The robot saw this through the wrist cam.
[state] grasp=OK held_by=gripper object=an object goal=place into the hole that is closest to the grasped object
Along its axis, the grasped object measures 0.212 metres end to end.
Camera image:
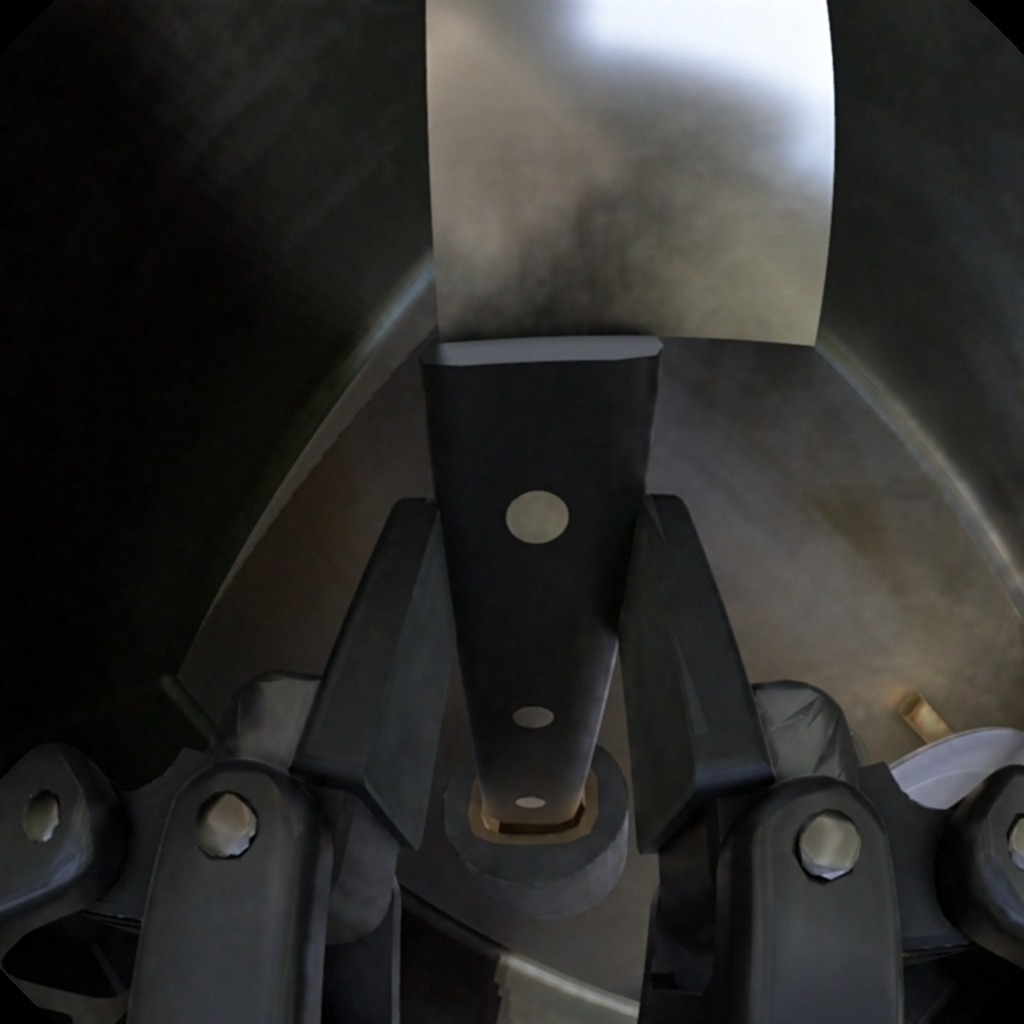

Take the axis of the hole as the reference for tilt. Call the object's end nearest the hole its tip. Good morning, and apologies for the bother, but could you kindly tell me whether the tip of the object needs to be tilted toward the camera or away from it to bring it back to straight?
Toward
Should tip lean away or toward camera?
toward
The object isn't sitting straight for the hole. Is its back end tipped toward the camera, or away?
Toward
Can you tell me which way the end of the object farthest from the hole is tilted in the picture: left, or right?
Right
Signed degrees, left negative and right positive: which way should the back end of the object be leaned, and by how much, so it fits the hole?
-7°
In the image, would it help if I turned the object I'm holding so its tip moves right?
Yes
